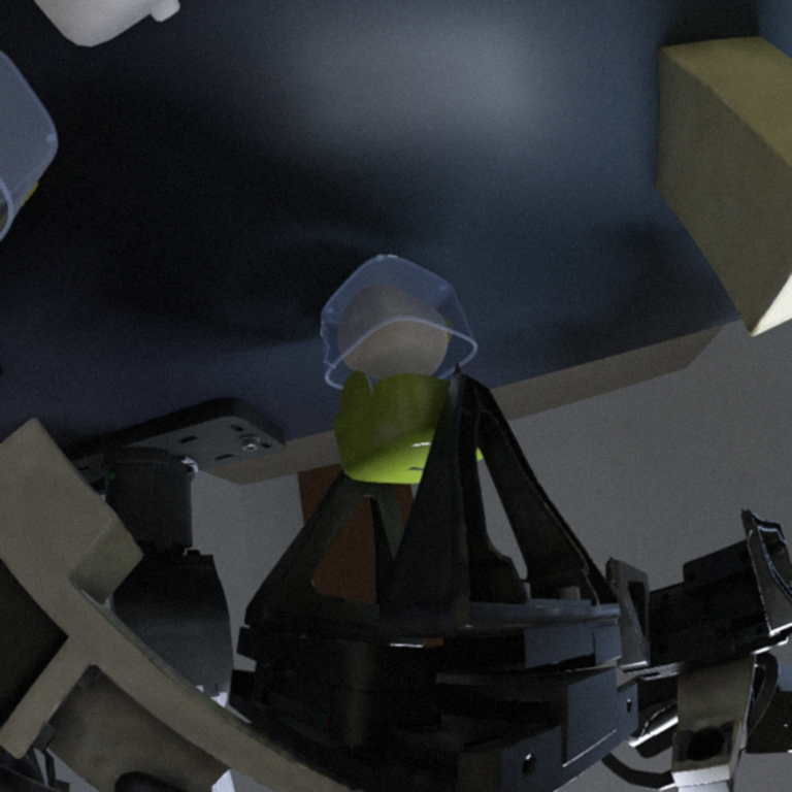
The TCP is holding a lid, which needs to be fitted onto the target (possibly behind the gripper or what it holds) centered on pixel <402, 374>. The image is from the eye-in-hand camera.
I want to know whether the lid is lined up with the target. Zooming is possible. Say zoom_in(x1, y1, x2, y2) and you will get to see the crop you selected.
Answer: zoom_in(330, 320, 520, 510)
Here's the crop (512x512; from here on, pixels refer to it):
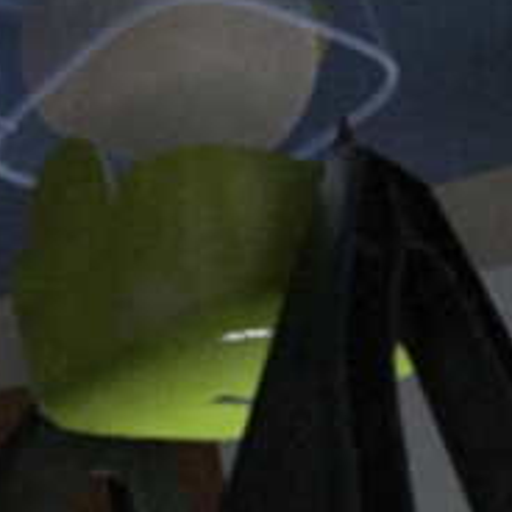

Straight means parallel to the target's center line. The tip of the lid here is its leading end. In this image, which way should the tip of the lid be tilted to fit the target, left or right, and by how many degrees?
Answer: Left, 1.6 degrees

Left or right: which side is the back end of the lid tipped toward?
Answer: Left

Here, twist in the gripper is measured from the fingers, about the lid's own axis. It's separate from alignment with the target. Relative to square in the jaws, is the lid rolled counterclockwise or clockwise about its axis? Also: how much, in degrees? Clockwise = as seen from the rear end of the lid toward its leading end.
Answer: counterclockwise, 0.7 deg

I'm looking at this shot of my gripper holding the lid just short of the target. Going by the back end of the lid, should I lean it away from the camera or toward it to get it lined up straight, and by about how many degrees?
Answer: Away from the camera, 1.6°

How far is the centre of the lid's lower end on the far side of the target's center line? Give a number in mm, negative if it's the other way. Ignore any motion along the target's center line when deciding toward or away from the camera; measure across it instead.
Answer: 4

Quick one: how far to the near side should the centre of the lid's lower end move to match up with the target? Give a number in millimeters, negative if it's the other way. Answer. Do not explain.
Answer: 4

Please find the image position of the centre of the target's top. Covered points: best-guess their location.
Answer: (195, 147)

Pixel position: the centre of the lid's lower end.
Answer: (201, 179)

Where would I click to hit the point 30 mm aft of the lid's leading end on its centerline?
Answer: (243, 395)

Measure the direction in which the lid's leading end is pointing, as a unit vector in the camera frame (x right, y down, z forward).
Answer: [-0.16, -0.88, 0.44]

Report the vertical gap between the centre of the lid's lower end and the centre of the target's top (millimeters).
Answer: 3 mm

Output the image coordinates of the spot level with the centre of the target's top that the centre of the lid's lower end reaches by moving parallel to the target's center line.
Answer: (197, 161)

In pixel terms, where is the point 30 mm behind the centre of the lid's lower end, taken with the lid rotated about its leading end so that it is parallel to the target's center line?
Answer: (250, 395)
